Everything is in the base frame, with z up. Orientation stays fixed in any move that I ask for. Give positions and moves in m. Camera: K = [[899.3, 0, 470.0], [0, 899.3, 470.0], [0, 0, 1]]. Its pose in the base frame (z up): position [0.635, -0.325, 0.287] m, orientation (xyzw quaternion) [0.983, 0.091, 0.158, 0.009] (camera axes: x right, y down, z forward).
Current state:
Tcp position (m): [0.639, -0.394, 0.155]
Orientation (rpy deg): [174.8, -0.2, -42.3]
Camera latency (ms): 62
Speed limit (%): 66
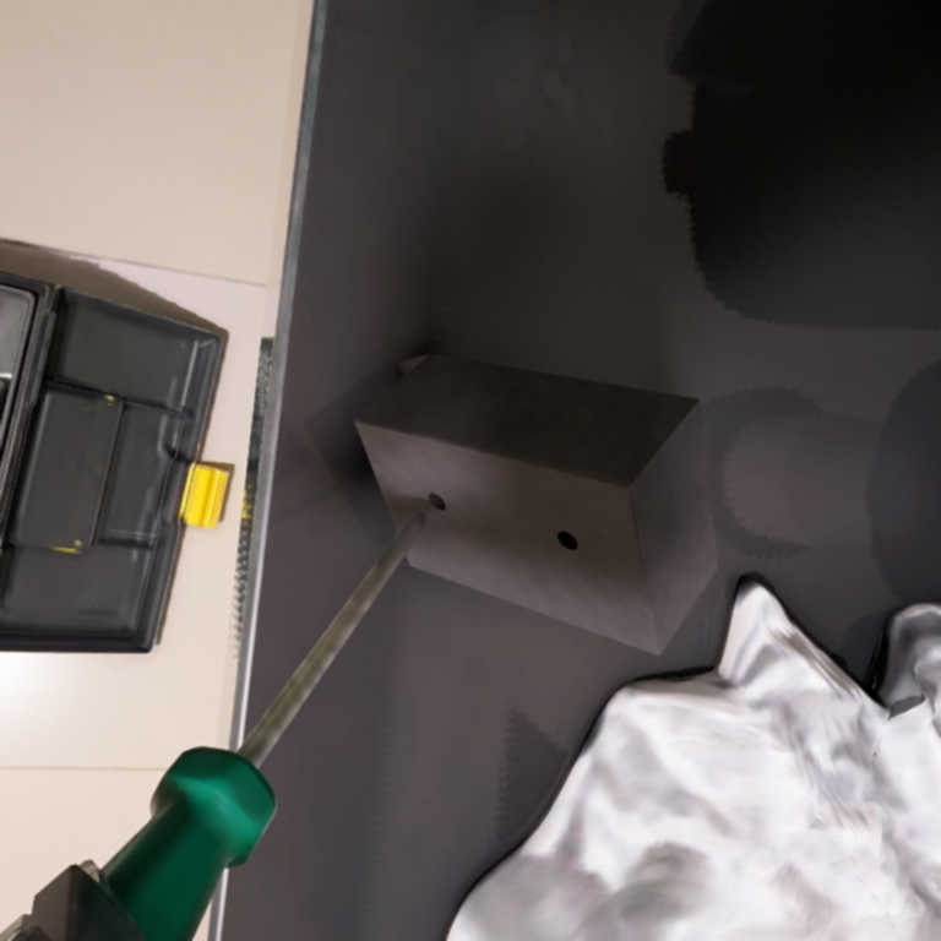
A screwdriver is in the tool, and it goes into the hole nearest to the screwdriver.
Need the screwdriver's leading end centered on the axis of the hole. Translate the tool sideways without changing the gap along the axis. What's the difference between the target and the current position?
[0.000, 0.000, 0.000]
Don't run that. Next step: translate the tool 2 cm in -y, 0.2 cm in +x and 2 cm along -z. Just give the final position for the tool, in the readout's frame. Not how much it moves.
[0.641, -0.414, 0.135]
